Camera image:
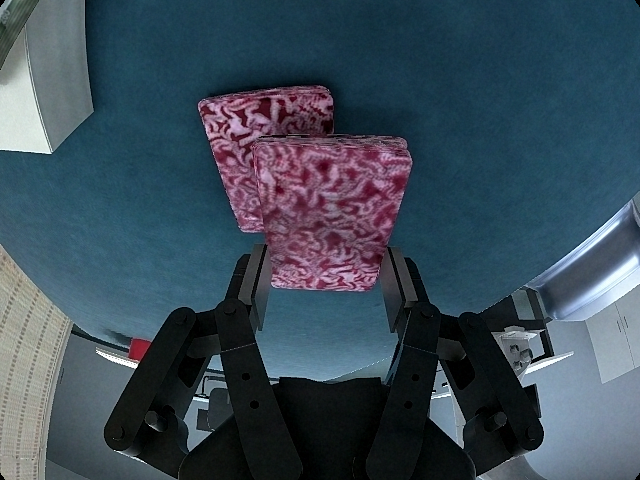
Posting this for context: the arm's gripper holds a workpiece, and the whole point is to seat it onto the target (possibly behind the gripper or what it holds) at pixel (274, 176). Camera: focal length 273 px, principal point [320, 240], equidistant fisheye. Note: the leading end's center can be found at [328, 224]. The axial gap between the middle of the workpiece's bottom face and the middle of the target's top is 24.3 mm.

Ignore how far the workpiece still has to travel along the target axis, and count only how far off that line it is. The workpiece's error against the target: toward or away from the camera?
Away
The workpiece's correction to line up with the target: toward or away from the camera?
Toward
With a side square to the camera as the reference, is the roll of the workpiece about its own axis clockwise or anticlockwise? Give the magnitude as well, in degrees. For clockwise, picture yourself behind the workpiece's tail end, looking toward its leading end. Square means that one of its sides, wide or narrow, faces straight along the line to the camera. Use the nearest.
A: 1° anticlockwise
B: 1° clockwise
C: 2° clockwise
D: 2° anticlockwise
C
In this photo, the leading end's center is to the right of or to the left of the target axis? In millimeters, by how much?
27.2 mm right
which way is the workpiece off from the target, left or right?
right
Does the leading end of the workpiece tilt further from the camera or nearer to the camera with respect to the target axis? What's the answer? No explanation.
Further
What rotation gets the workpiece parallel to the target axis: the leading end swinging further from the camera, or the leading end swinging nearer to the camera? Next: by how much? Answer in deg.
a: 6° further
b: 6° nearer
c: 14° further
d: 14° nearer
b
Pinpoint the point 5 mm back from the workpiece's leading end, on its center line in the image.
[328, 231]
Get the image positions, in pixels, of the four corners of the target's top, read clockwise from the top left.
[196, 104], [334, 92], [332, 231], [240, 232]
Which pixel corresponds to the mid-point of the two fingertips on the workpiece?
[327, 262]
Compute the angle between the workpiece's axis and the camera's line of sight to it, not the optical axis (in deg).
43
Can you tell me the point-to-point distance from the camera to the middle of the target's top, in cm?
13.8 cm
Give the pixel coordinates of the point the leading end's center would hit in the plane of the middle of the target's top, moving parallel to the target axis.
[327, 188]
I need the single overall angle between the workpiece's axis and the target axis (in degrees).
6
